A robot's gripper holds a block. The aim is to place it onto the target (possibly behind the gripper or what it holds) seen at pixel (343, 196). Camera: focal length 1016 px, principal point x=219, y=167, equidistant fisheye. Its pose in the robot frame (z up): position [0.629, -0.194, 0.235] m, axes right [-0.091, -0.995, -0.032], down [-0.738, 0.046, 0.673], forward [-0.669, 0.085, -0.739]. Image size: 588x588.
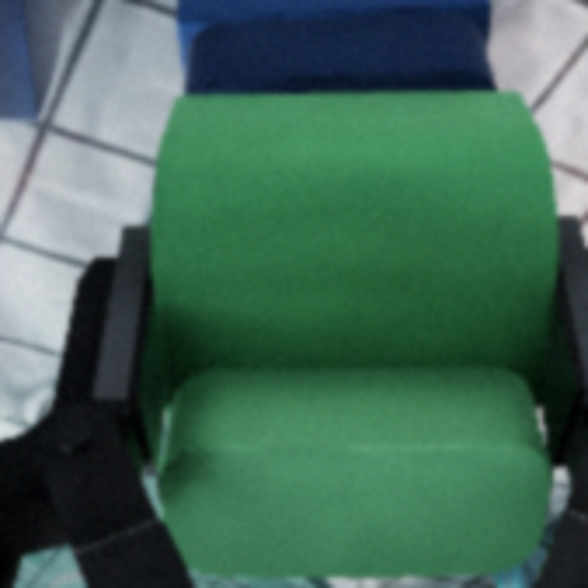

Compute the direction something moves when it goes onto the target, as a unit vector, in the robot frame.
[0.00, 0.00, -1.00]
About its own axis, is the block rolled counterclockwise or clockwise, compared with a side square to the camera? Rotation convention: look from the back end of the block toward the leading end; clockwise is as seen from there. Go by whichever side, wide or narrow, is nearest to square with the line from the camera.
clockwise
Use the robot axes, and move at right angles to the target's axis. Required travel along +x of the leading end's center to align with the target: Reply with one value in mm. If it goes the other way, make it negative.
0.9
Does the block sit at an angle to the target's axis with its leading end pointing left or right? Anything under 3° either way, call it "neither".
neither
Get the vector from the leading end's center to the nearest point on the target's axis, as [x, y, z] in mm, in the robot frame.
[0.9, 0.4, 0.0]
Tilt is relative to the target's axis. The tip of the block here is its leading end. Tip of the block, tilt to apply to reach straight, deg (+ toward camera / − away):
18°
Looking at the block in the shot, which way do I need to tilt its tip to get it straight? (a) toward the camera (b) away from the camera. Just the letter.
a
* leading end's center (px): x=348, y=246
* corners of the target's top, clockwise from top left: x=173, y=84, x=506, y=68, x=479, y=287, x=207, y=300
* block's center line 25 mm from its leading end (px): x=352, y=318
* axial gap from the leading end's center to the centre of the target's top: 12.7 mm
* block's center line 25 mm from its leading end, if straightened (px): x=356, y=351
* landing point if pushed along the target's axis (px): x=345, y=199
